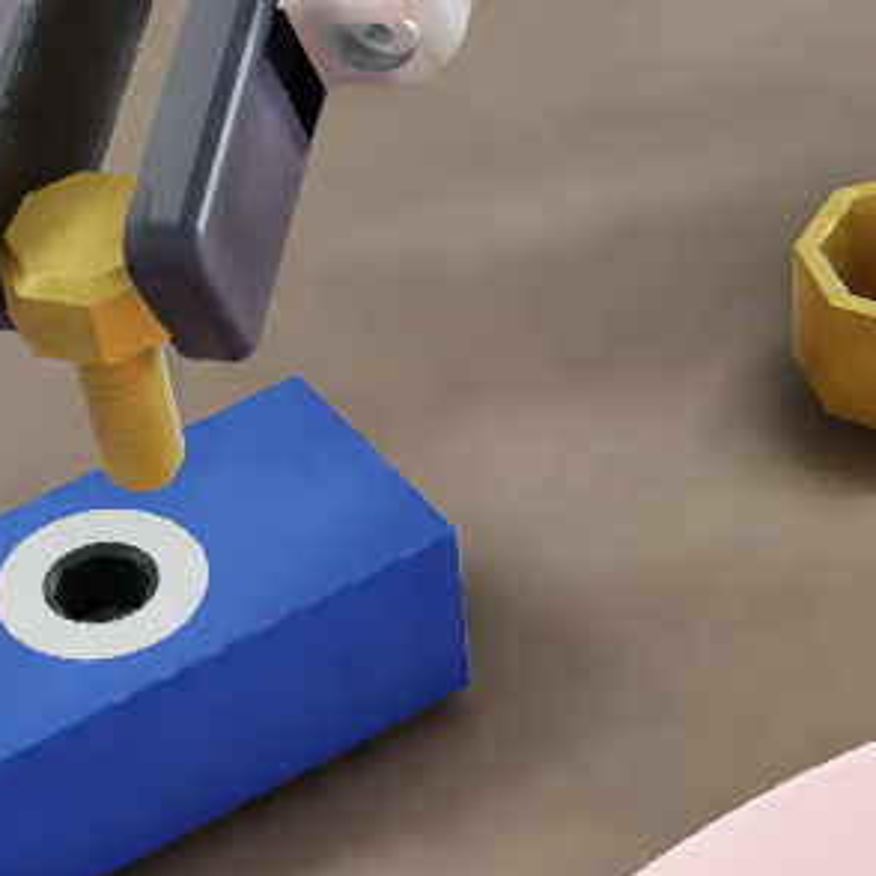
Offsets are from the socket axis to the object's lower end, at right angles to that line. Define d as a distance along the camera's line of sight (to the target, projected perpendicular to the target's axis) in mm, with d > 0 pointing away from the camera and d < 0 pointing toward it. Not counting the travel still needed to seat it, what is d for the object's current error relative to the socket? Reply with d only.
-6.6

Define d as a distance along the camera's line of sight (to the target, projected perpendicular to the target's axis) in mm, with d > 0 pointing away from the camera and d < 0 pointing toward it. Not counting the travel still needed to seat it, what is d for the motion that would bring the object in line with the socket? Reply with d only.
6.6

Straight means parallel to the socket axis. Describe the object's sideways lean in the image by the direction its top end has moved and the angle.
Left, 3.3°

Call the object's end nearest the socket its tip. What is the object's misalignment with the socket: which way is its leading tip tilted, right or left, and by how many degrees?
Right, 3.3 degrees

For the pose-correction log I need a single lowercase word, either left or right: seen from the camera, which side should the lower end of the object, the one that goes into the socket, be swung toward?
left

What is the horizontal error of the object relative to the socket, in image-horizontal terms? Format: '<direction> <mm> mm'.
right 6.0 mm

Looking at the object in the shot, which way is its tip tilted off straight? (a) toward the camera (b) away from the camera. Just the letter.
b
